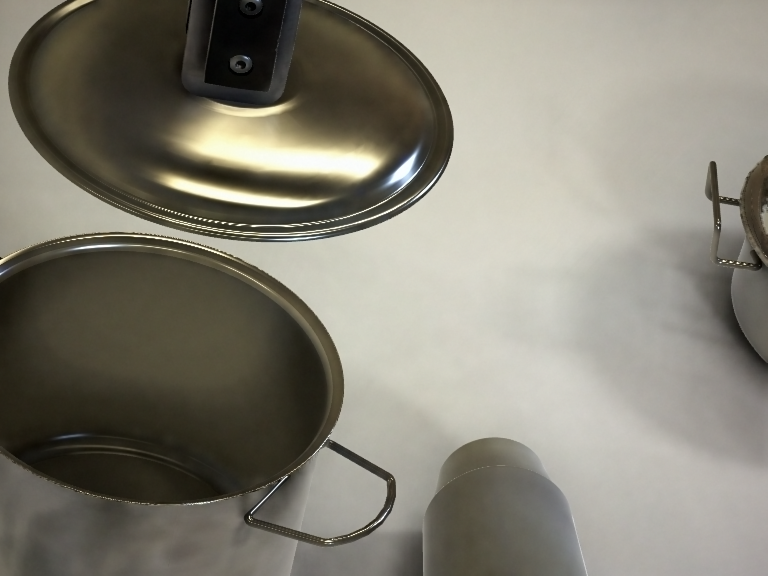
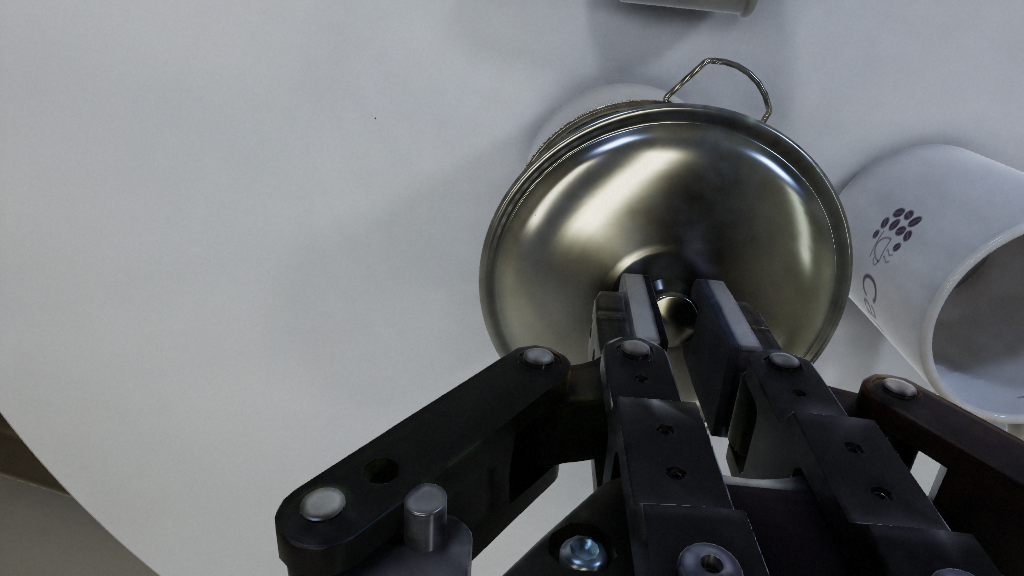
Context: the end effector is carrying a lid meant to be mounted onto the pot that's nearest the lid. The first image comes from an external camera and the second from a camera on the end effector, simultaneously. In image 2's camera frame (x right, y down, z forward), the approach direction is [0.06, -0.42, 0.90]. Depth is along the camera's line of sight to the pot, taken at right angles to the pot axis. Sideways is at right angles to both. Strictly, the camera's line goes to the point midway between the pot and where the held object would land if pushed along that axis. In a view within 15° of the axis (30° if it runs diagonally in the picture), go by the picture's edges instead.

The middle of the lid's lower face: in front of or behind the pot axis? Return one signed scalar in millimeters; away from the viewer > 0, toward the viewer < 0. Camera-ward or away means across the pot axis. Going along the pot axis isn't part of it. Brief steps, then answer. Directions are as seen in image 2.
Image 2: leading end at (660, 289), pot at (634, 229)
Image 1: leading end at (233, 101), pot at (144, 360)
Let g be the gap along the axis, d the offset away from image 2's camera, and s the offset to the right in image 2
s ≈ 1.7 mm
In image 2 it looks 17.3 mm out along the axis: 0.36 g + 0.93 d - 0.01 s = 17.3
In image 1 it looks 58.4 mm out along the axis: 0.75 g - 0.3 d - 0.59 s = 58.4
Solving: g = 75.0 mm, d = -10.4 mm
Answer: -10.4

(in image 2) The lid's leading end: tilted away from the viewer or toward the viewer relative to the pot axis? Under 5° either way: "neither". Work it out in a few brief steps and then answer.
Leading end at (660, 289)
10 mm back along its center line: (665, 306)
If it were straight, that would be at (665, 306)
The difference has a component of 0.2 px away from the viewer
At about 3.52 px/mm, that's 0.2 / 3.52 = 0.1 mm
Its rear end leans asin(0.1 / 10) = 1° that way, so its leading end points toward the viewer
Answer: neither

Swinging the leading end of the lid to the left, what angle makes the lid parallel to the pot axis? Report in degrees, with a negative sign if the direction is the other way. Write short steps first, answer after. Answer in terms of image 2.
Leading end at (660, 289)
10 mm back along its center line: (665, 306)
If it were straight, that would be at (665, 306)
The difference has a component of 0.4 px to the left
At about 4.06 px/mm, that's 0.4 / 4.06 = 0.1 mm
Its rear end leans asin(0.1 / 10) = 1° that way, so its leading end points to the right
Answer: 1

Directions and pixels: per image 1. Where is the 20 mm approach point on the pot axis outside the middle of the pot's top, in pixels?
(155, 295)

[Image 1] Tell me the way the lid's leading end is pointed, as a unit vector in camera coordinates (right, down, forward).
[-0.18, 0.76, 0.62]

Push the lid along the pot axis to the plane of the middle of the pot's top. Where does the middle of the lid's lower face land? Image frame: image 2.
(631, 203)

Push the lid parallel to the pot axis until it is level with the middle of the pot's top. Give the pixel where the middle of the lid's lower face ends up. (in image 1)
(187, 358)

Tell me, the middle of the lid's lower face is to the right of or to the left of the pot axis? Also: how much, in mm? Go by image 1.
9.8 mm right

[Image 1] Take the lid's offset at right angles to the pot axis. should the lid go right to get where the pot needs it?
no
